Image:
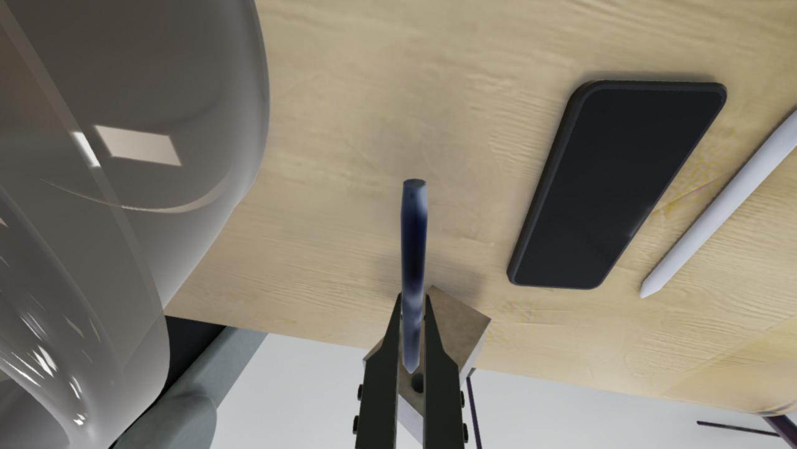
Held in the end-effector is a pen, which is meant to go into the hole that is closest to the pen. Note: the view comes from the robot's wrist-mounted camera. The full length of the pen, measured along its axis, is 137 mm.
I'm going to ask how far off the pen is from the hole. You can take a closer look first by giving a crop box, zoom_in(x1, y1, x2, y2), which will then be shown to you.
zoom_in(350, 330, 450, 430)
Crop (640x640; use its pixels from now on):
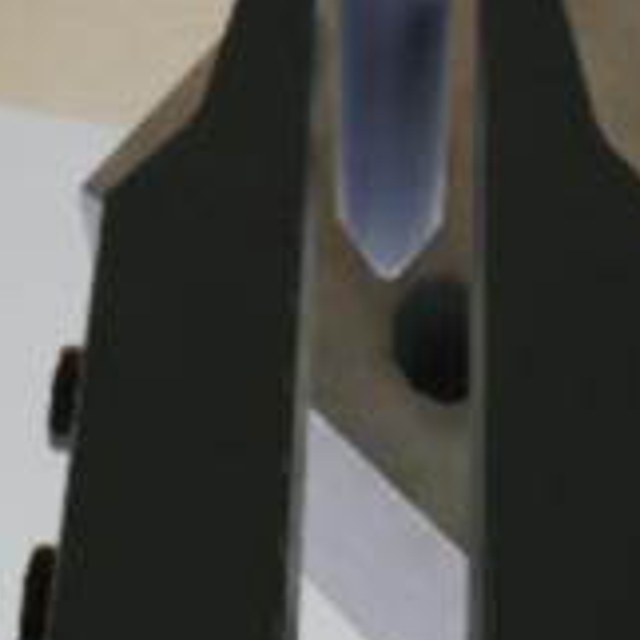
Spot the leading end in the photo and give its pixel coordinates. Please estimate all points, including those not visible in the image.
(388, 262)
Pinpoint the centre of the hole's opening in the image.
(447, 339)
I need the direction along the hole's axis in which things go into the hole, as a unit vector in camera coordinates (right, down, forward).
[0.02, 0.83, 0.55]
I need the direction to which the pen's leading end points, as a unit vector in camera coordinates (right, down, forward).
[0.02, 0.84, 0.55]
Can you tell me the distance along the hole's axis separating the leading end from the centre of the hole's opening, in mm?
12
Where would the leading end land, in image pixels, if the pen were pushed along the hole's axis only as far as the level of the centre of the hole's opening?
(386, 314)
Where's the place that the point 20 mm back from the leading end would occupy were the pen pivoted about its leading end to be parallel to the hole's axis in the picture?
(390, 163)
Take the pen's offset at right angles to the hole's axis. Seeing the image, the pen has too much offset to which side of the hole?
The left
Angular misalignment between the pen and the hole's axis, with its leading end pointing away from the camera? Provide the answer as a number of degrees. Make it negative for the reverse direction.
-1
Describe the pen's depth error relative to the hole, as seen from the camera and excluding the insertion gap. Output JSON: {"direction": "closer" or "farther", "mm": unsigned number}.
{"direction": "farther", "mm": 2}
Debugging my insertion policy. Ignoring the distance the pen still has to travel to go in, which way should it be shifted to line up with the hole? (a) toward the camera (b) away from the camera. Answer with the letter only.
a
